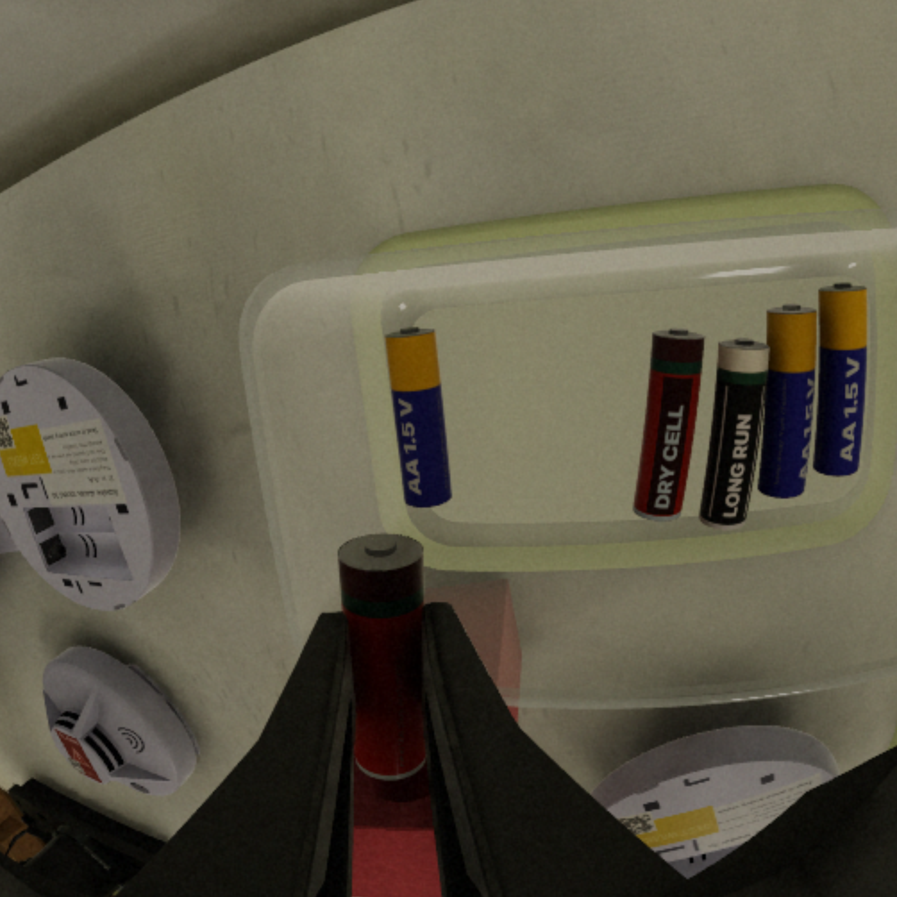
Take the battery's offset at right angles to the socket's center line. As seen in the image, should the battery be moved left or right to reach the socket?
Right
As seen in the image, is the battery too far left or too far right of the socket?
Too far left
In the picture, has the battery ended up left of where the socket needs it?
Yes
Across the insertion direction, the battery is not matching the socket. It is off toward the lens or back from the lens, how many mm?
Toward the lens, 2.4 mm.
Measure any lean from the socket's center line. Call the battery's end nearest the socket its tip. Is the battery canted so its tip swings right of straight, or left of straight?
Left
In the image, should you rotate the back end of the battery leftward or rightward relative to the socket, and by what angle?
Leftward, 11°
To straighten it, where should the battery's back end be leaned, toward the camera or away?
It should be leaned away from the camera.
